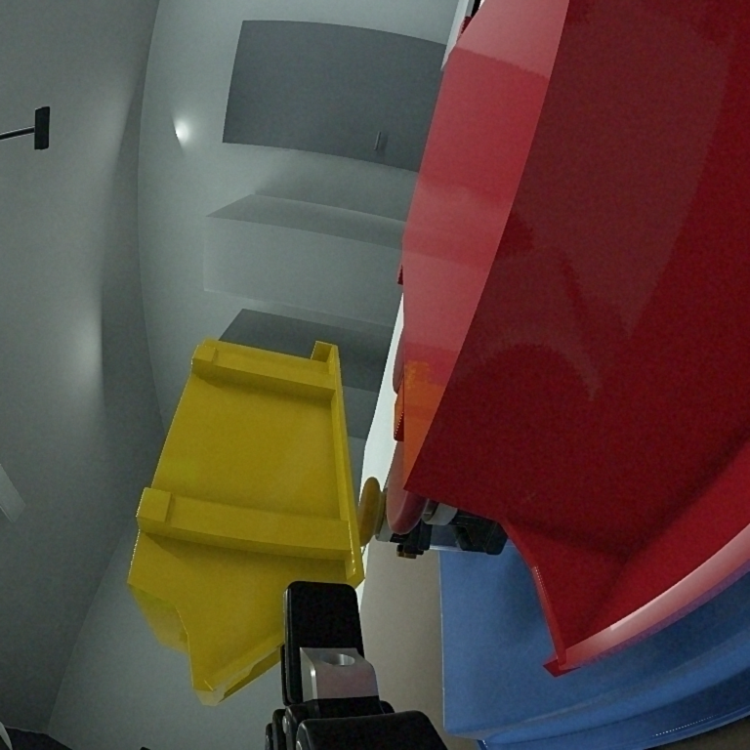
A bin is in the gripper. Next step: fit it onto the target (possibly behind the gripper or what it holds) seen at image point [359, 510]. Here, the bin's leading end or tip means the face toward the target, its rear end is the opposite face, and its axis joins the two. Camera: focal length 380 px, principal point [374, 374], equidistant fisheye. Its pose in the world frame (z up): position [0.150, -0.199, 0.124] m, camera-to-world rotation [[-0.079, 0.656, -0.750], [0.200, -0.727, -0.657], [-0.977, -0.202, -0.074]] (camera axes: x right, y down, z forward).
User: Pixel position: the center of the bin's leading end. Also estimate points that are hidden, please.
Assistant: [317, 499]
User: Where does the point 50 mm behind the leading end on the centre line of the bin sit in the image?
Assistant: [225, 484]
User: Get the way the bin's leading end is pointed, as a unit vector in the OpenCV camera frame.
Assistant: [0.93, 0.20, 0.31]
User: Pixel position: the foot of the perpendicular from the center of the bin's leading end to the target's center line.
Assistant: [316, 502]
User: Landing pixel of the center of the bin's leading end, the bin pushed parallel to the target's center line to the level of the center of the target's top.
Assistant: [360, 507]
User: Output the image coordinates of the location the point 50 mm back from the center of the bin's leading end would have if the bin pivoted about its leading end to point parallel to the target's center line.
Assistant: [229, 478]
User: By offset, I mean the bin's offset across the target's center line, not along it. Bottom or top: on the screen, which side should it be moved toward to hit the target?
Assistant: bottom
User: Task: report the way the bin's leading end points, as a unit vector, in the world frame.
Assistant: [-0.18, -0.17, -0.97]
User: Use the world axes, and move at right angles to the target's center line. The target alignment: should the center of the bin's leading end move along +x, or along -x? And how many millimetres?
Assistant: +x, 1 mm
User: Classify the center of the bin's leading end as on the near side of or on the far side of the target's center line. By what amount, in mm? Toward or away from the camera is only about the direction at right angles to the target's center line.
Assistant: Can't tell exactly from this view: probably between 12 mm to the near side and 11 mm to the far side. A closer look or another angle would help.
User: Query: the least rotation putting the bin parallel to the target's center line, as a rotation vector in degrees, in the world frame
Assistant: [10, -10, 0]
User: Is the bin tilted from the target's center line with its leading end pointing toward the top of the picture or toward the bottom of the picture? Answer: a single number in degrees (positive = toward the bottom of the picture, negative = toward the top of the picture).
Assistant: -4
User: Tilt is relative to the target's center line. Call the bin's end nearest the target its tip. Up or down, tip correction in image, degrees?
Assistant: Down 4°
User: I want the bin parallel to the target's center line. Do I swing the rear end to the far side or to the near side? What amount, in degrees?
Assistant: far side, 13 degrees
